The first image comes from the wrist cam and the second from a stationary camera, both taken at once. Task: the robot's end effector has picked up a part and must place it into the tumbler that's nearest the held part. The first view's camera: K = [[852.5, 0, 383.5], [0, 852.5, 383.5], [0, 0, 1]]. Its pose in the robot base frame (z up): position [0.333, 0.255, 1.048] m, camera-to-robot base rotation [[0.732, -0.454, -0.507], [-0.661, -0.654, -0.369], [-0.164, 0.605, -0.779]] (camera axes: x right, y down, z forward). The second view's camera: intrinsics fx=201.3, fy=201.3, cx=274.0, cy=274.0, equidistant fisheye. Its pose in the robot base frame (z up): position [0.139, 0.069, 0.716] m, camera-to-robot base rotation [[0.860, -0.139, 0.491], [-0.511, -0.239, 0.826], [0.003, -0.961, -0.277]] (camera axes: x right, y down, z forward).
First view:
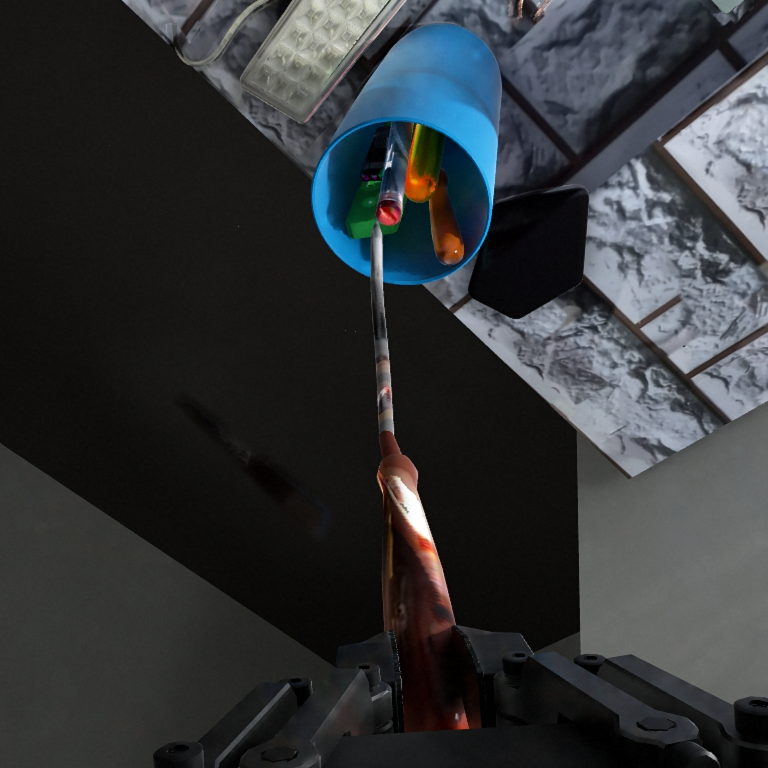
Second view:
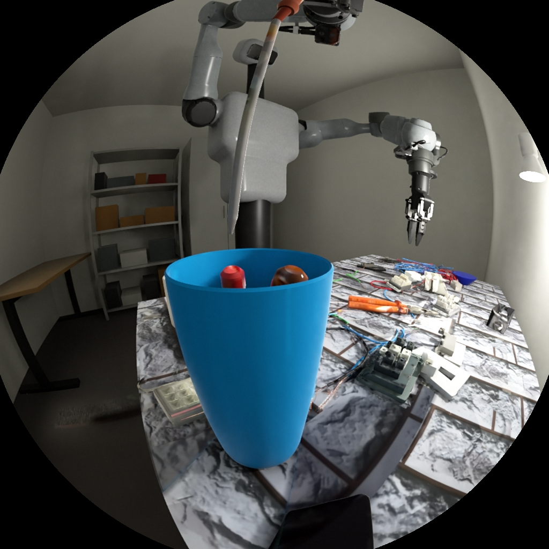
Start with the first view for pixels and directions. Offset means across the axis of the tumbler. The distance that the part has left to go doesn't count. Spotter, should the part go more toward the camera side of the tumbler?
Yes
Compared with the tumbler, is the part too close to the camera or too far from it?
Too far
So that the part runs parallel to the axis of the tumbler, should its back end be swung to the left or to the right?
Left
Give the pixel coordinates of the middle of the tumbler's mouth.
[399, 206]
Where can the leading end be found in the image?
[376, 223]
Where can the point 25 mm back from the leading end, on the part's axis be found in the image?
[380, 253]
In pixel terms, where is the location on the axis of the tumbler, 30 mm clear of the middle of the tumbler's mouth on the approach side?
[389, 237]
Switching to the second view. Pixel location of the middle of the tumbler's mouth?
[248, 261]
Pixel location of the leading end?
[230, 233]
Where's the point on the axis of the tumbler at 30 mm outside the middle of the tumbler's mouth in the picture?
[247, 200]
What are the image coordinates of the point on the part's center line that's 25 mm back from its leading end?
[240, 183]
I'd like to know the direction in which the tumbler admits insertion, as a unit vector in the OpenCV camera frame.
[0.00, 0.96, 0.28]
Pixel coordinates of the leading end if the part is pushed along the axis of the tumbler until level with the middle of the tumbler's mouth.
[231, 261]
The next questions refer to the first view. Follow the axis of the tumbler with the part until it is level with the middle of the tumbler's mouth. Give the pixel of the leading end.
[381, 209]
